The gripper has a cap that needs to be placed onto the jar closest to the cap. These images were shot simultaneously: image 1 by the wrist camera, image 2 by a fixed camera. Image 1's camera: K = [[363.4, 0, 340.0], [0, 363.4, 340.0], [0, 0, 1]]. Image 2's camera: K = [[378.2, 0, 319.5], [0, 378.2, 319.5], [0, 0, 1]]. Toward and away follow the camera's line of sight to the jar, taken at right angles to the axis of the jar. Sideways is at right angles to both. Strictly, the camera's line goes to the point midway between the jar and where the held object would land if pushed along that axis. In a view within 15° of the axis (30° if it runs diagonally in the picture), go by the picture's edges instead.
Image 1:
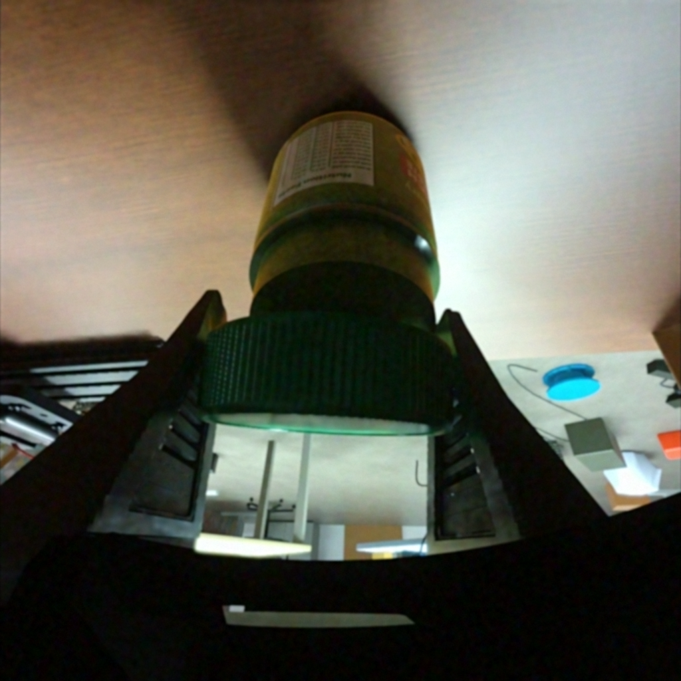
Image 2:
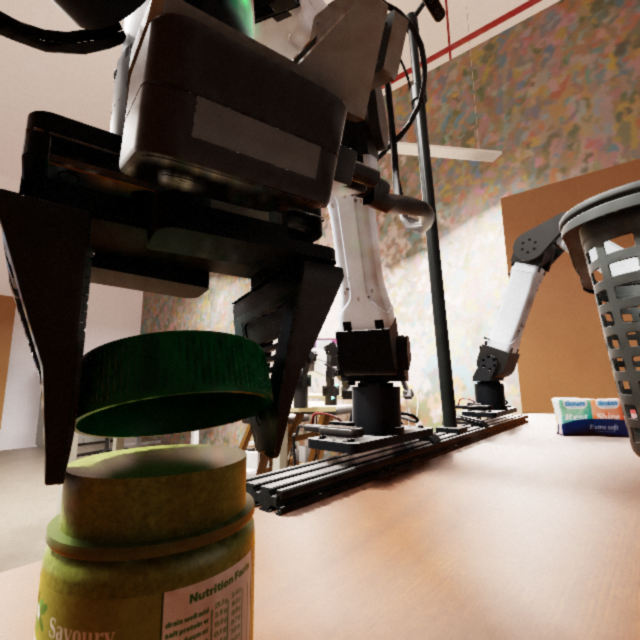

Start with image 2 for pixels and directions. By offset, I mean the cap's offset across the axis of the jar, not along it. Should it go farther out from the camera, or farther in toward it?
Farther out from the camera, 5.8 mm.

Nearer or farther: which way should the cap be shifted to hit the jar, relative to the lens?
Farther

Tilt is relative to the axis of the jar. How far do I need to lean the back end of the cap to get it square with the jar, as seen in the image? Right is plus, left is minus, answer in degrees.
5°

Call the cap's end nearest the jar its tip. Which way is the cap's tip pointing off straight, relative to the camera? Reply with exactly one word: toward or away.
toward

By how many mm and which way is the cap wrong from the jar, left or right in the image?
5.3 mm right
